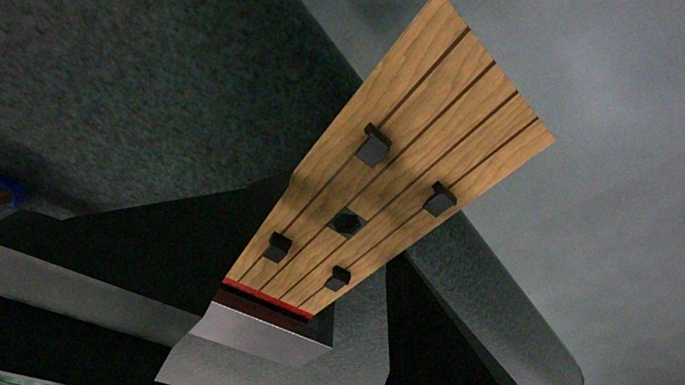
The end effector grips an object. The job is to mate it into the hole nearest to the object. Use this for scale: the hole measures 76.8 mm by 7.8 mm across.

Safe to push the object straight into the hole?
Not yet. Shift the object 2 mm toward the viewer. Then guide it straight in.
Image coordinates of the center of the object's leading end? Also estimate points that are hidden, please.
(265, 296)
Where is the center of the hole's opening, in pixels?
(261, 299)
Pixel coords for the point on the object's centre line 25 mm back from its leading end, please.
(284, 279)
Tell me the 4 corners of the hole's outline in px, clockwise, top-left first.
(209, 270), (309, 314), (307, 324), (203, 281)
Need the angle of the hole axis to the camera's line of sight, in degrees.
34
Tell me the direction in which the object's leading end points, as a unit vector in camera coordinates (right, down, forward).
[-0.63, 0.64, 0.43]
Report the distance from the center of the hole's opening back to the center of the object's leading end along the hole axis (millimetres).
1
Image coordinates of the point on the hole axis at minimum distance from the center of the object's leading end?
(262, 298)
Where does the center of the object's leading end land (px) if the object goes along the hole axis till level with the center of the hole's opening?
(264, 297)
